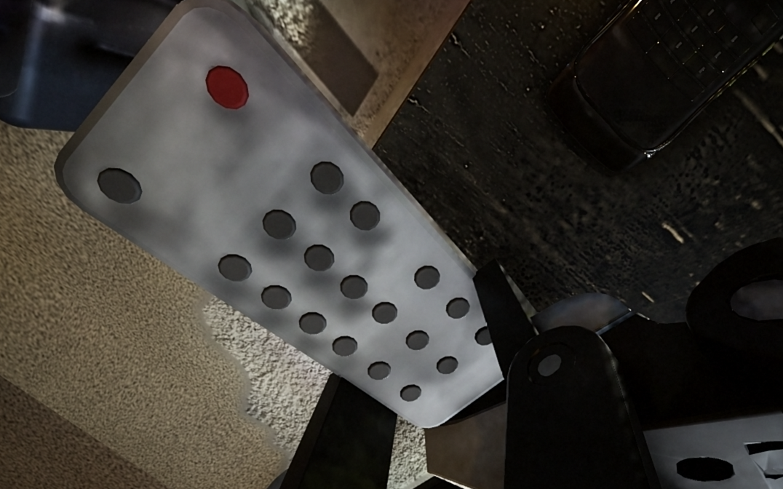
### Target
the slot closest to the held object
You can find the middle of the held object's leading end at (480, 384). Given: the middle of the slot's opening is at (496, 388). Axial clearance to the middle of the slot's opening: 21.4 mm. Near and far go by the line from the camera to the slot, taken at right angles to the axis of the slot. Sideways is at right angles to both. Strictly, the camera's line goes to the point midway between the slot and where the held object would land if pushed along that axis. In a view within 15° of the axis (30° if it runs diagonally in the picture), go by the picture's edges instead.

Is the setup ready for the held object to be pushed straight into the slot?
Not yet. Swing the held object's tail end 9° toward the camera, pivoting on its leading end. Roll it 11° clockwise, as seen from its tail end. Move the held object 0.2 cm up in the image and 1.0 cm away from the camera. Then push it straight in.
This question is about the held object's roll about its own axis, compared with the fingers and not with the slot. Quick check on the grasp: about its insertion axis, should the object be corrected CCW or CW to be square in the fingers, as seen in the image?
CW
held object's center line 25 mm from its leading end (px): (427, 338)
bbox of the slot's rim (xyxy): [444, 354, 554, 420]
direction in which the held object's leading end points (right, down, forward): [0.62, 0.63, 0.47]
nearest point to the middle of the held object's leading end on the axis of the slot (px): (467, 361)
